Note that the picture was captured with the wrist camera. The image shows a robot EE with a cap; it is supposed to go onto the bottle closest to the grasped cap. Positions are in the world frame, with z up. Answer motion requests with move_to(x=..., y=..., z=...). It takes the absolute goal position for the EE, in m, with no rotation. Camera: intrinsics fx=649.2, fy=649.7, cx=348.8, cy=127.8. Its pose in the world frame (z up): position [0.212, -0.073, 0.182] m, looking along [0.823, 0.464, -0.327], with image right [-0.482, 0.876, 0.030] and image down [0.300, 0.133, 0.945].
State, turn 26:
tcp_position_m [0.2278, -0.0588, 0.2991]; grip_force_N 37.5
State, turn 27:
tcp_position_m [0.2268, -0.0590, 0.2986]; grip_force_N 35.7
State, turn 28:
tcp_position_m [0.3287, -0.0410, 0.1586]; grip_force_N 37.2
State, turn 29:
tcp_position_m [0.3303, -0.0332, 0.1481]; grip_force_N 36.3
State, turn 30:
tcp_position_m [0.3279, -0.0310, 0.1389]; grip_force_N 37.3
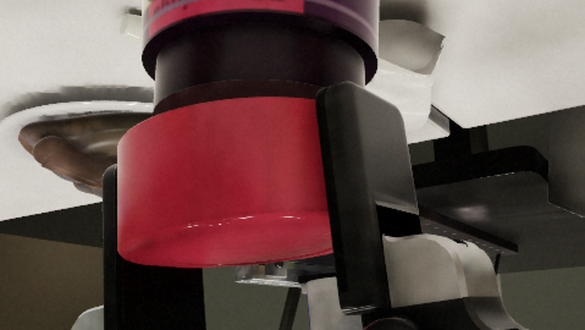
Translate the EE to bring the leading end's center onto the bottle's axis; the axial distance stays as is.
move_to(x=0.3269, y=-0.0291, z=0.1389)
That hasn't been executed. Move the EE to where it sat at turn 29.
move_to(x=0.3303, y=-0.0332, z=0.1481)
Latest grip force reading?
37.3 N
